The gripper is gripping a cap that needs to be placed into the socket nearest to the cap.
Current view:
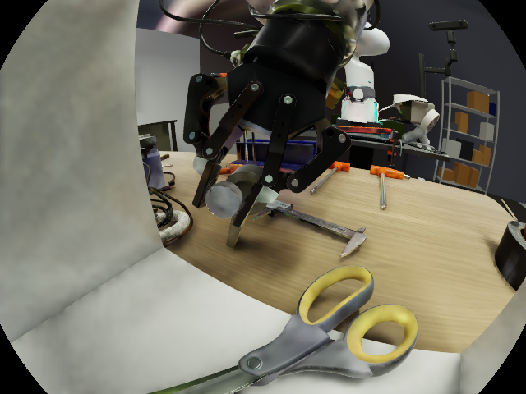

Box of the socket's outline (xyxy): [231, 180, 259, 207]

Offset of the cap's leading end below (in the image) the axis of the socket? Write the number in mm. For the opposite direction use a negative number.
-11.4
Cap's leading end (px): (226, 196)
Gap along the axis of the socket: 34.2 mm
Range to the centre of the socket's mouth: 19.6 cm
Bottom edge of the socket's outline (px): (245, 207)
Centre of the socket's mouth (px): (245, 194)
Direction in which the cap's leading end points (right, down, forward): [0.16, -0.38, 0.91]
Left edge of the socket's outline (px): (231, 193)
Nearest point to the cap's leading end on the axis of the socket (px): (234, 210)
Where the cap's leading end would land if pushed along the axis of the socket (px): (238, 183)
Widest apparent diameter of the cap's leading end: 34 px
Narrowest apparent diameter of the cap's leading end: 29 px
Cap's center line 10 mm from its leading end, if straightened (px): (222, 201)
